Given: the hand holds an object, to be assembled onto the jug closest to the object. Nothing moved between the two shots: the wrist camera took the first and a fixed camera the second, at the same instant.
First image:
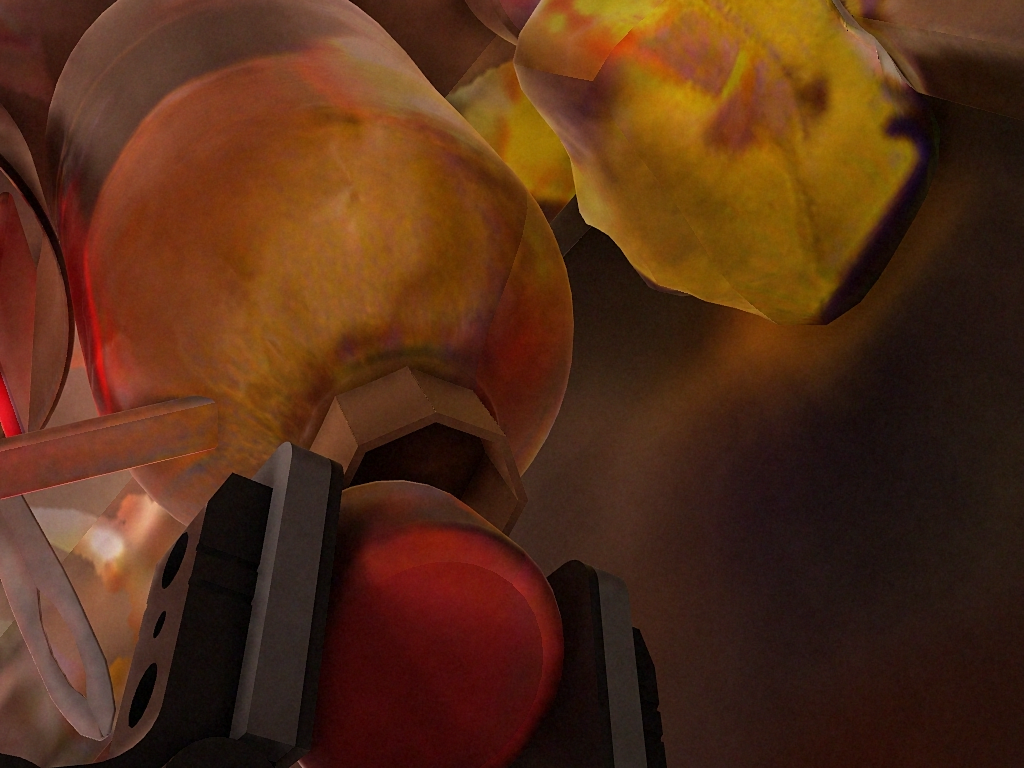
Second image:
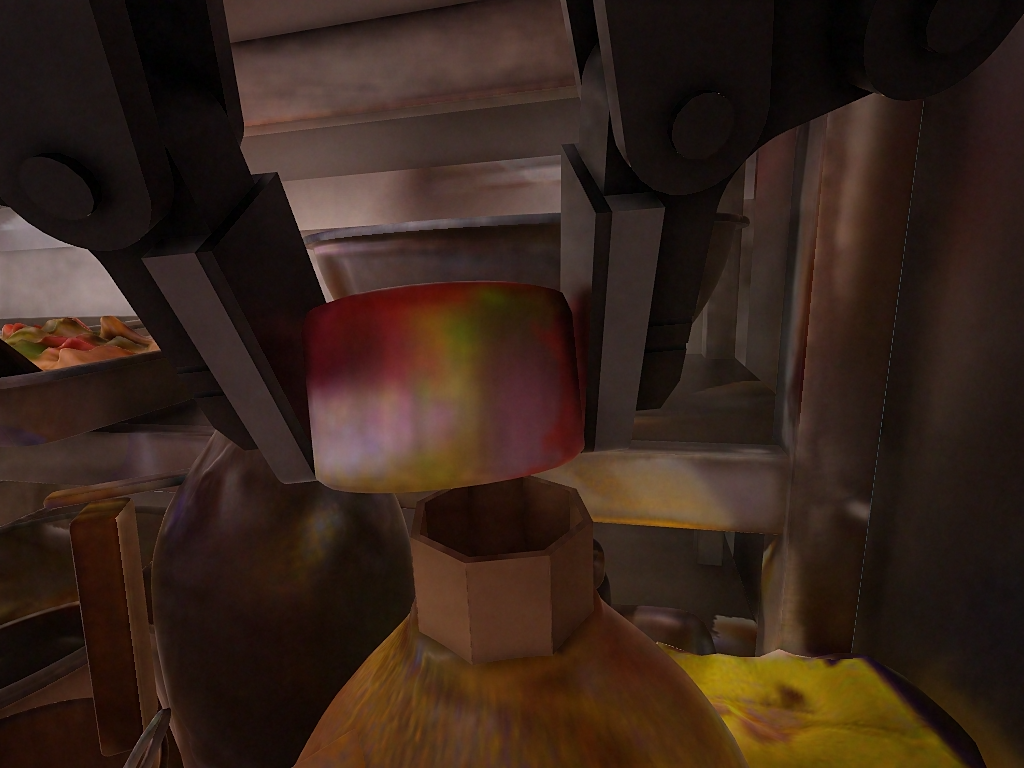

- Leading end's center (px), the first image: [379, 608]
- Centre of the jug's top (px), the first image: [429, 508]
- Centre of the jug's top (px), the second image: [500, 510]
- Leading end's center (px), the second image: [454, 464]
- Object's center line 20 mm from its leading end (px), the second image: [442, 319]
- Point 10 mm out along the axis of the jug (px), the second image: [497, 453]
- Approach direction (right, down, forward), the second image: [0.05, 0.97, 0.23]
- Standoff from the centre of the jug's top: 12.9 mm
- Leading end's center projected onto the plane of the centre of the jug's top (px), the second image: [461, 548]
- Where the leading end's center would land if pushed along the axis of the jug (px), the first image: [359, 557]
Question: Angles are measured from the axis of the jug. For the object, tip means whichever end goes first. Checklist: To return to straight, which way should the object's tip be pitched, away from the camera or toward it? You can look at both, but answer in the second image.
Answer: The tip should be pitched 12.9° away from the camera.
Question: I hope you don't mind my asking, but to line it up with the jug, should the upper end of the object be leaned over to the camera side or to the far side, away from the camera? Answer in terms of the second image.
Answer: Camera side
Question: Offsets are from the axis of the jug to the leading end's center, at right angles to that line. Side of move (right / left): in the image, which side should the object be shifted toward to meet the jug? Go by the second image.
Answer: Right
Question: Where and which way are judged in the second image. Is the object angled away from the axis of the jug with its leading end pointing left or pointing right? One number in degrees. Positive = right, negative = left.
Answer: 1.2
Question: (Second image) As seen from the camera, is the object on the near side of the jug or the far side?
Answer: near
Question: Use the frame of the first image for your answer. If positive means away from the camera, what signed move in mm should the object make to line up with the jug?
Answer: -2.4 mm
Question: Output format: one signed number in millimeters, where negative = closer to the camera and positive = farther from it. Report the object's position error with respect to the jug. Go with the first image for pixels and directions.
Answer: 2.4
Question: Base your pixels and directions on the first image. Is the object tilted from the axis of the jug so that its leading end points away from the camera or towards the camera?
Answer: Away
